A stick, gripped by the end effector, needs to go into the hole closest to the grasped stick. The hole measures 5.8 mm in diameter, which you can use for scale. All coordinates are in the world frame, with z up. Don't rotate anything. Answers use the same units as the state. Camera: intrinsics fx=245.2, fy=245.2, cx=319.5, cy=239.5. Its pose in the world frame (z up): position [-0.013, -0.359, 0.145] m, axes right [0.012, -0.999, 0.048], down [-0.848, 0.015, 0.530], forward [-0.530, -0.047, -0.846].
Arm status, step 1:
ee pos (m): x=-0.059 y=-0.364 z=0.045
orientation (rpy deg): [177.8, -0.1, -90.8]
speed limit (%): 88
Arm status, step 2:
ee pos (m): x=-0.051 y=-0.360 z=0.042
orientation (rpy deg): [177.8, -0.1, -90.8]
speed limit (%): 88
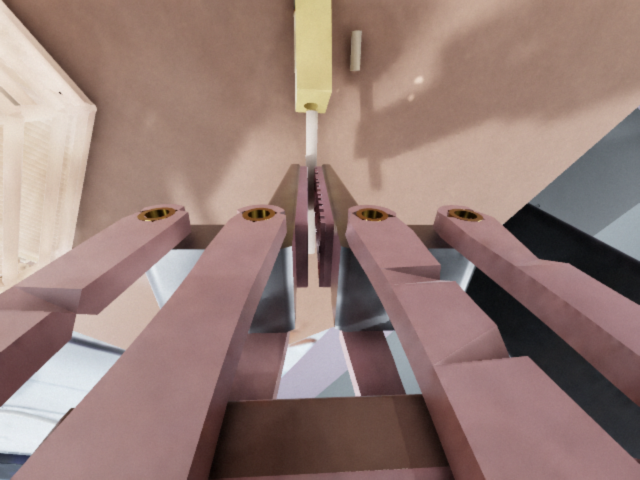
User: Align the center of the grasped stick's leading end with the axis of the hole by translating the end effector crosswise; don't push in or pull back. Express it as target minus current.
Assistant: x=0.001 y=0.000 z=0.002
